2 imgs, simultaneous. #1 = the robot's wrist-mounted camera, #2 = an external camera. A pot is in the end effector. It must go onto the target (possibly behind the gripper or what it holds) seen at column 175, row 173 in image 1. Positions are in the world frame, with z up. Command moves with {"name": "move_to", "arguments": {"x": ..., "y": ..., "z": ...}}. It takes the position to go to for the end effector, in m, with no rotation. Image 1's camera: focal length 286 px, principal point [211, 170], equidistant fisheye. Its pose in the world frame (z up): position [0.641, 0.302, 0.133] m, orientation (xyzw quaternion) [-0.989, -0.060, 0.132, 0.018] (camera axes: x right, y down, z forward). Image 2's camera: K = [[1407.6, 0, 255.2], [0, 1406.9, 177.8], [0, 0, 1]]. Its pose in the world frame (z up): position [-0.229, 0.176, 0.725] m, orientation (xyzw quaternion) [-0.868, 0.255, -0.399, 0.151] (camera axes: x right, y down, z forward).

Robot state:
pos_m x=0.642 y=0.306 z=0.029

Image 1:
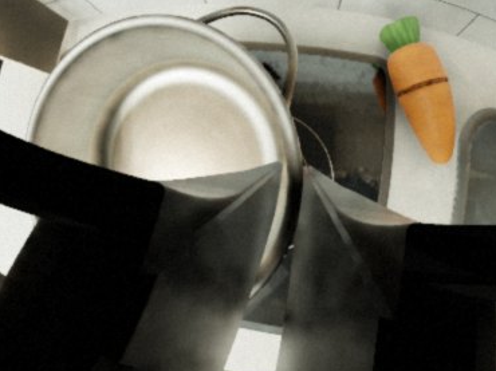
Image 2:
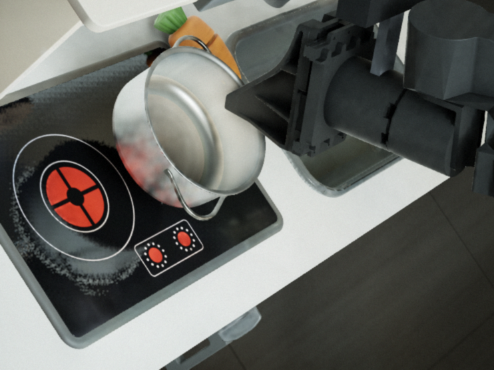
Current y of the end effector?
0.306
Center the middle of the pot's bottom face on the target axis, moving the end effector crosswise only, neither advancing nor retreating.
{"name": "move_to", "arguments": {"x": 0.624, "y": 0.302, "z": 0.029}}
